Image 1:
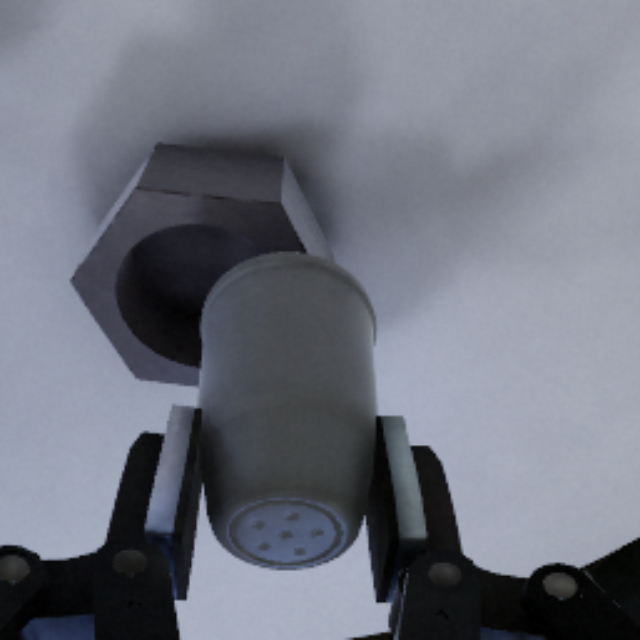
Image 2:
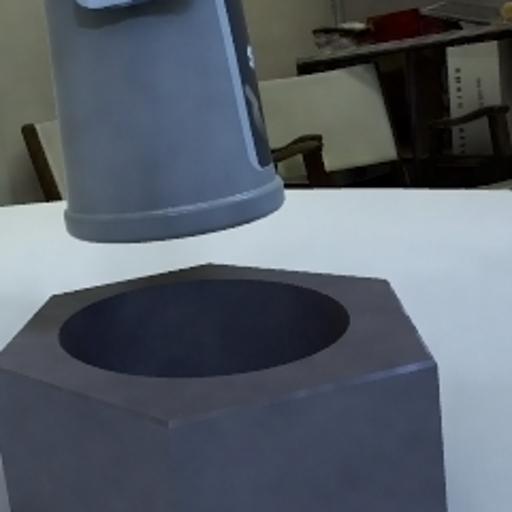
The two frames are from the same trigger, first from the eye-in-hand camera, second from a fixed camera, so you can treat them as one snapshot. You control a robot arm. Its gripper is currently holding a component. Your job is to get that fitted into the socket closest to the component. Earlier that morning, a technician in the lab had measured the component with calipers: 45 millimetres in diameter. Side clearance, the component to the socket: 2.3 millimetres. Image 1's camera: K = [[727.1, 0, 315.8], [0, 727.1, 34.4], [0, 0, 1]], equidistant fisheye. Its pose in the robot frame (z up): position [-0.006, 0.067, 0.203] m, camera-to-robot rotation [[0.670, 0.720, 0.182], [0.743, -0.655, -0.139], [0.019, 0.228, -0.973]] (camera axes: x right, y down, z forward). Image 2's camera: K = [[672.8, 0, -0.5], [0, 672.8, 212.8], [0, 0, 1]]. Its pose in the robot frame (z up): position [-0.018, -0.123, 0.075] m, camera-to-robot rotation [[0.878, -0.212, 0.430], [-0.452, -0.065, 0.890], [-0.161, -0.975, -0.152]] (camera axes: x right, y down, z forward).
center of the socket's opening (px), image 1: (201, 301)
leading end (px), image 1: (288, 323)
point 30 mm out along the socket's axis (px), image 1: (187, 367)
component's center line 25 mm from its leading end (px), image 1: (287, 383)
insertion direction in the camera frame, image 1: [-0.02, -0.23, 0.97]
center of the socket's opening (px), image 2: (194, 319)
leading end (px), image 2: (172, 218)
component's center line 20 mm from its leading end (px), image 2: (157, 124)
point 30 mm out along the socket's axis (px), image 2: (174, 154)
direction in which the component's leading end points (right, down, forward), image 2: [0.19, 0.97, 0.14]
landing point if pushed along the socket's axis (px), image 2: (180, 281)
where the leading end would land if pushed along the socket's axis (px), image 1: (289, 294)
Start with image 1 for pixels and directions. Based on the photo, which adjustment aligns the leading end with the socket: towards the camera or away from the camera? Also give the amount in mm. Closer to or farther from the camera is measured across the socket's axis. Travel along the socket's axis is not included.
6.1 mm away
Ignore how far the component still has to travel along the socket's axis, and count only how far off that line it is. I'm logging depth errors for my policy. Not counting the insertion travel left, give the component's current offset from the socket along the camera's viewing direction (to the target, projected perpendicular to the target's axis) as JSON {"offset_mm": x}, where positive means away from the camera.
{"offset_mm": -6.1}
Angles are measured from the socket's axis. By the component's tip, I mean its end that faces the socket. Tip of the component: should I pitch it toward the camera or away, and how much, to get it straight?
Toward, 2°
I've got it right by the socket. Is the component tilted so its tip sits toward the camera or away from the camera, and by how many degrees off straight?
Tip away from the camera, 2°
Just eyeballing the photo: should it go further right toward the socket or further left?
It should go further left.
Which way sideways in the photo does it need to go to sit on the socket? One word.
left
